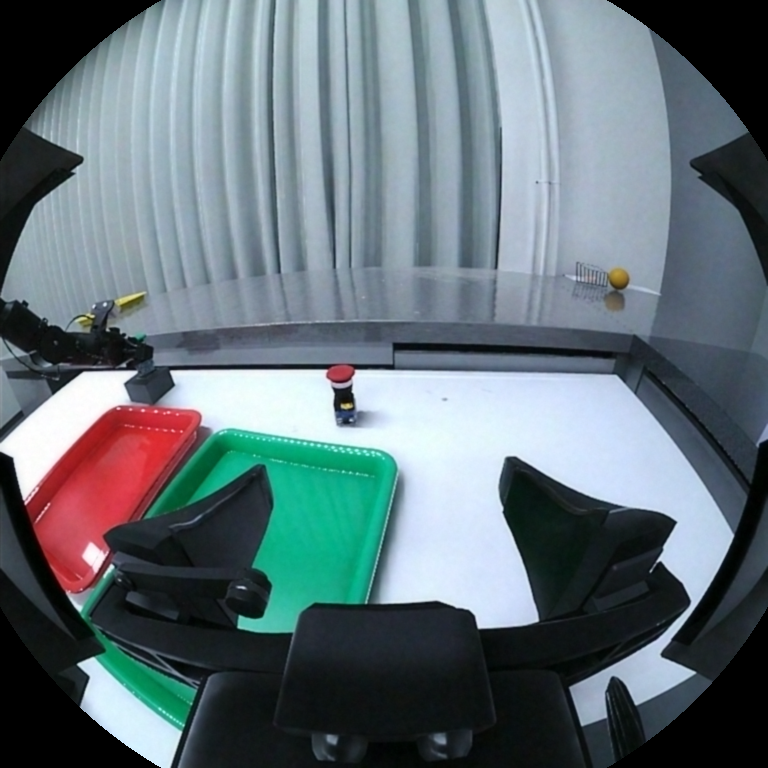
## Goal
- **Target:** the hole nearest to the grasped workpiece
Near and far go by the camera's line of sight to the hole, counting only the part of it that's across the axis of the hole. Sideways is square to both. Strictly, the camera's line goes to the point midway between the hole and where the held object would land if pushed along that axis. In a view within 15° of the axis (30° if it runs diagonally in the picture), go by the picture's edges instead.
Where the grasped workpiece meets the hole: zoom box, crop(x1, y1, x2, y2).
crop(100, 300, 200, 400)
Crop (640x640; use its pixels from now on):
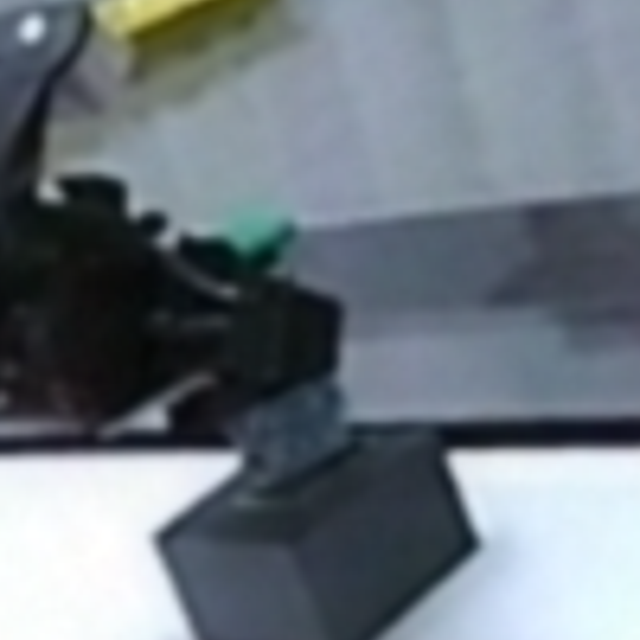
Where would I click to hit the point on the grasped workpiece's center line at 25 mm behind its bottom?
(275, 382)
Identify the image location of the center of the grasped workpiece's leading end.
(294, 454)
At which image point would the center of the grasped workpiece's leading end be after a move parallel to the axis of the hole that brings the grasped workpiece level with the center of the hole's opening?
(298, 465)
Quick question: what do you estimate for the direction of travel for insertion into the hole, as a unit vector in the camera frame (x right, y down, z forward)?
[0.05, 0.86, 0.51]
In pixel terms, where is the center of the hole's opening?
(306, 470)
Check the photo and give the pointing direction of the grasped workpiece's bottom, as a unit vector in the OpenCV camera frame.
[-0.03, 0.89, 0.45]
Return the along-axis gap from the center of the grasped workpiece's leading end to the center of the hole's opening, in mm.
3.9
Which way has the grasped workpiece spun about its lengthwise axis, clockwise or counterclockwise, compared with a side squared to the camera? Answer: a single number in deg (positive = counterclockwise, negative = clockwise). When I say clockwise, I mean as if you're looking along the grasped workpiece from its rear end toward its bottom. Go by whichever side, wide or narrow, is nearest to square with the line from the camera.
21
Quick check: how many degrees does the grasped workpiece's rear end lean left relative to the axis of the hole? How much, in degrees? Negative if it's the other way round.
-6
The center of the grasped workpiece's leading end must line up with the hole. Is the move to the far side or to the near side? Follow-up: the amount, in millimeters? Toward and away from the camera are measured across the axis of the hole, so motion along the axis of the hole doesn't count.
Hard to tell from this view: somewhere between 16.0 mm to the near side and 11.0 mm to the far side. I'd look again from closer, or from another side.
